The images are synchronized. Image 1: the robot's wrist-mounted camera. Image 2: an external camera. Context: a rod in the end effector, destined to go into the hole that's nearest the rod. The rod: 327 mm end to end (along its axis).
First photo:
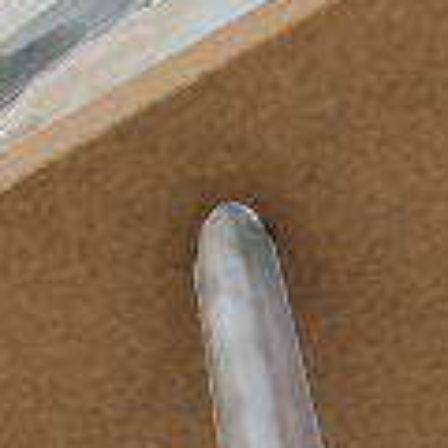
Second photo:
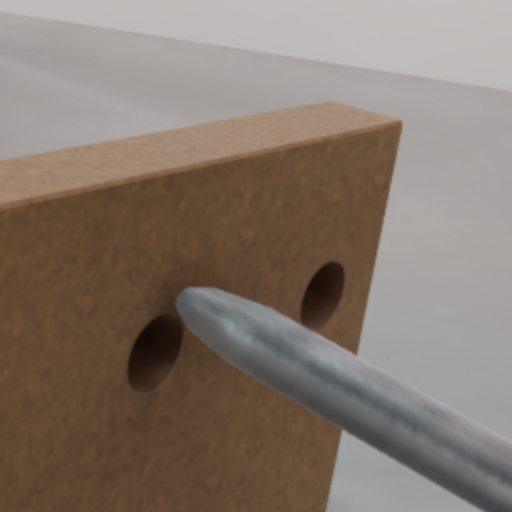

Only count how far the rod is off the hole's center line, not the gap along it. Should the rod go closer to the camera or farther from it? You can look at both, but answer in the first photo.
Farther

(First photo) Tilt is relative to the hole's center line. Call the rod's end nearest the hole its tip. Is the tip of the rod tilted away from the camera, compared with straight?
No
